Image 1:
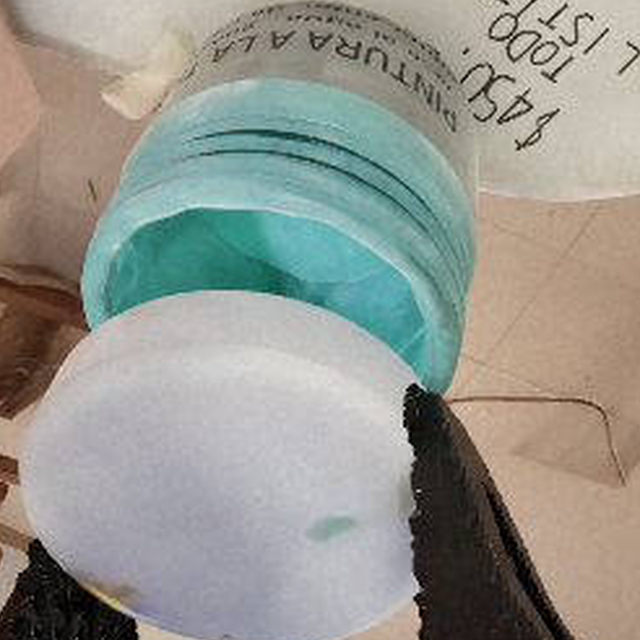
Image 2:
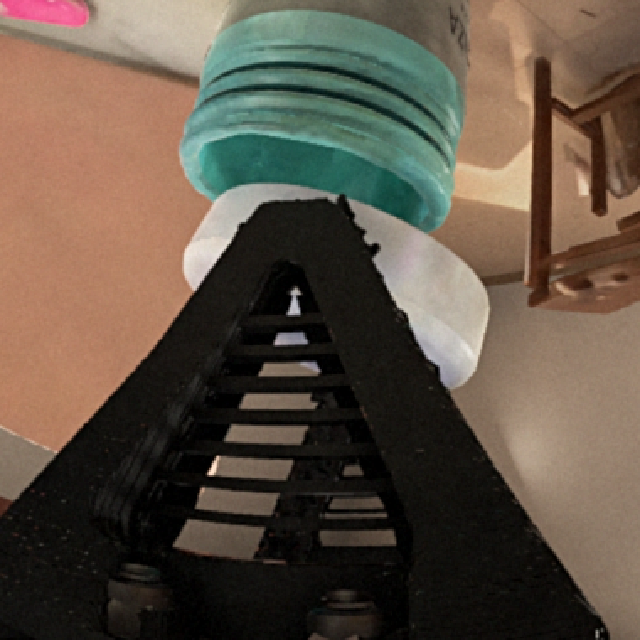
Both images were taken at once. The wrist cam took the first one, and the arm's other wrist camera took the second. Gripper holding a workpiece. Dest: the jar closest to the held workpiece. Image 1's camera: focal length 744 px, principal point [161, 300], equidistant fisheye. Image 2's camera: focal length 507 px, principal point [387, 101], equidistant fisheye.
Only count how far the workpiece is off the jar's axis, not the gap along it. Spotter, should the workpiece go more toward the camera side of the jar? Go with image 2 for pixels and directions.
Yes
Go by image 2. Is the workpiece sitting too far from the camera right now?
Yes
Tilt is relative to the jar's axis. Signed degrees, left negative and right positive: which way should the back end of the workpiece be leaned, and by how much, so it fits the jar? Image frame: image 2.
+12°
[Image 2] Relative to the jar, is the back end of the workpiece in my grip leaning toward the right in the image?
No
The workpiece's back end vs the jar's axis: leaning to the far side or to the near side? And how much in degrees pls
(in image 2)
near side, 10°
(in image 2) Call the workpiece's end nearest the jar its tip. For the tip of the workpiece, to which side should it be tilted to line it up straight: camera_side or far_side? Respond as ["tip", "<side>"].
["tip", "camera_side"]
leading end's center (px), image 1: [241, 463]
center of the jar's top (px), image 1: [261, 347]
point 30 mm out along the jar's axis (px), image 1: [211, 495]
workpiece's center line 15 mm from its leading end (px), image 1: [226, 529]
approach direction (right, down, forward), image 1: [0.32, -0.69, 0.64]
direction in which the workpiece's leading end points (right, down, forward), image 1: [0.23, -0.52, 0.82]
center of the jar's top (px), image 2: [309, 200]
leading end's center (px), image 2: [343, 277]
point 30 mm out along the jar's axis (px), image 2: [284, 321]
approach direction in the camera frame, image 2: [0.13, -0.82, 0.56]
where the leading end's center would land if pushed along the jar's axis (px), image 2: [354, 213]
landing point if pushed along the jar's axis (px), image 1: [264, 389]
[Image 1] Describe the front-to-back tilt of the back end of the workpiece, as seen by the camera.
Leaning toward the camera
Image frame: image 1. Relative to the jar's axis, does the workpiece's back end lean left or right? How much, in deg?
right, 4°
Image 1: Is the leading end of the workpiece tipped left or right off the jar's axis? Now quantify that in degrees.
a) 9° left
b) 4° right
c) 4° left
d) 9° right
c
